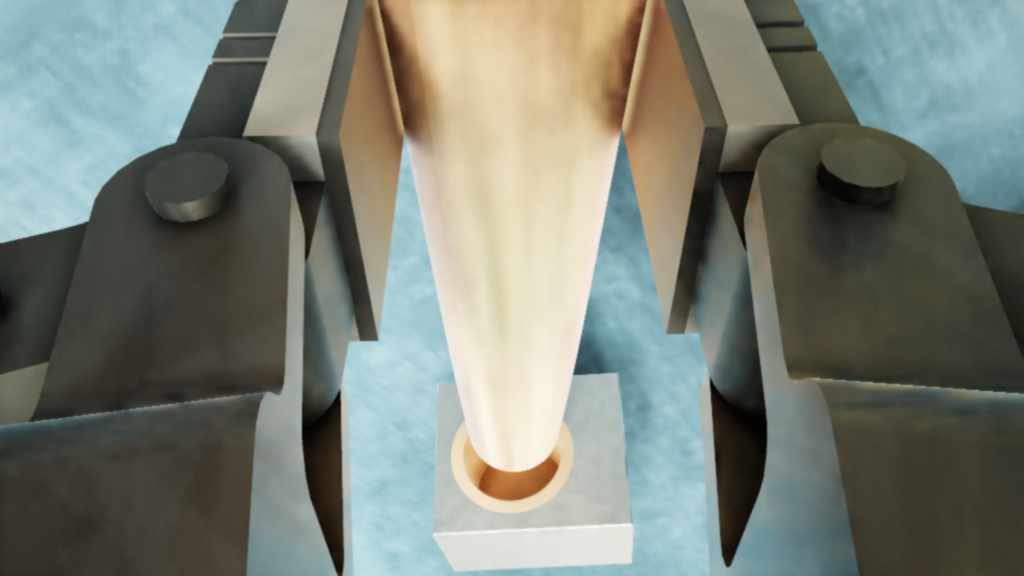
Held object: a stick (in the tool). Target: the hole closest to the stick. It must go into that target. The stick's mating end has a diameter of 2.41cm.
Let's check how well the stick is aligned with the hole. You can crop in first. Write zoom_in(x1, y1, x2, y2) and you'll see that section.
zoom_in(220, 106, 690, 576)
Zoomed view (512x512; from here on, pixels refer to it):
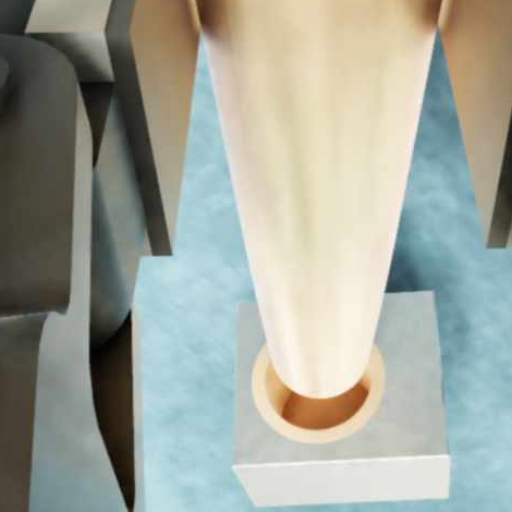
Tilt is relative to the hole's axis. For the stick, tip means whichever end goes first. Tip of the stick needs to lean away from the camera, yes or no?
No
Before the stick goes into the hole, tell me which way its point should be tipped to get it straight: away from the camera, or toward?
Toward
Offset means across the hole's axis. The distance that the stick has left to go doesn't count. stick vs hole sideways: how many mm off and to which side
2 mm, right
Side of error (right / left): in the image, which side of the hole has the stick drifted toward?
Right
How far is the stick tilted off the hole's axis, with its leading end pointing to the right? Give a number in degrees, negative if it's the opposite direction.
-4
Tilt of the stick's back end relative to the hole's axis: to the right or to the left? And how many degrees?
4 degrees right
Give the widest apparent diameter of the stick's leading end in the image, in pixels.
98
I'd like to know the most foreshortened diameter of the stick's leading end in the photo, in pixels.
96
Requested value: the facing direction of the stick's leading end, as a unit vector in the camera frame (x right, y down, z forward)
[0.00, 0.41, 0.91]
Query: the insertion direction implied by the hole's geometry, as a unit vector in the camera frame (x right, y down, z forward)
[0.11, 0.54, 0.83]
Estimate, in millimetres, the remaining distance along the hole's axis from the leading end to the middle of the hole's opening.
15 mm
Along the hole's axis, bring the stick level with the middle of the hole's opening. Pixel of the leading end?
[326, 375]
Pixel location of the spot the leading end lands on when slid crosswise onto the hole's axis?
[310, 352]
